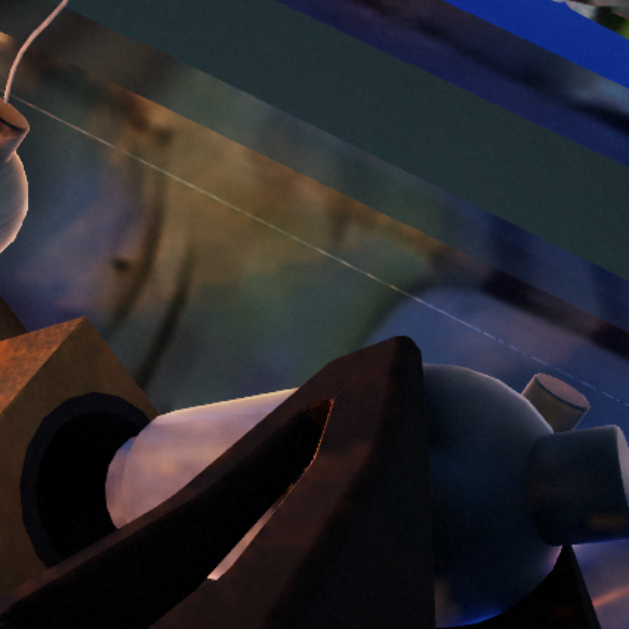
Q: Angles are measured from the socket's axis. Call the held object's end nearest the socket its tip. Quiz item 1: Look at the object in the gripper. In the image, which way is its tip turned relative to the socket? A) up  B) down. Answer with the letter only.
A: A
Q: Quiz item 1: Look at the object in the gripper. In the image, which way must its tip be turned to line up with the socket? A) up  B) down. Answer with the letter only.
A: B
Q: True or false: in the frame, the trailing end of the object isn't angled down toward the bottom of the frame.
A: False
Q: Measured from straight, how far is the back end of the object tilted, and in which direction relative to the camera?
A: 2°, toward the camera
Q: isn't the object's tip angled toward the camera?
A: no
